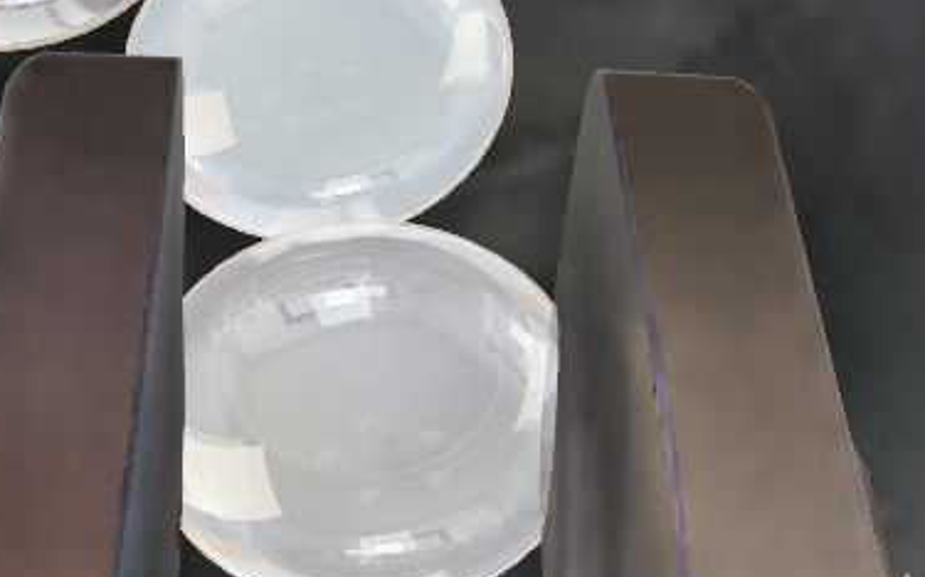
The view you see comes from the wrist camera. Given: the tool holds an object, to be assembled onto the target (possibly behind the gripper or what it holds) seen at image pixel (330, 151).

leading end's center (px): (364, 372)
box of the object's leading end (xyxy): [157, 199, 571, 527]
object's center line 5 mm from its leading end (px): (365, 445)
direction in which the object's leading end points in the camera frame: [0.02, -0.61, 0.79]
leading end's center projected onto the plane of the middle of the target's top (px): (331, 153)
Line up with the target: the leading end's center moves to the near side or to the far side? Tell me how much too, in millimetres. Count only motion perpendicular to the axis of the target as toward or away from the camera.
0 mm
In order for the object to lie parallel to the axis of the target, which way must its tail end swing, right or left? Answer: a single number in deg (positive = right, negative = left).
5.0
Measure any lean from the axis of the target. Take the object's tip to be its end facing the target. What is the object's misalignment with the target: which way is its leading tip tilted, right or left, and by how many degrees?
Right, 5.0 degrees
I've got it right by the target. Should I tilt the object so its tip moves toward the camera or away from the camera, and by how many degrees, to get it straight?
Tip toward the camera, 9.1°
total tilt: 10.4°
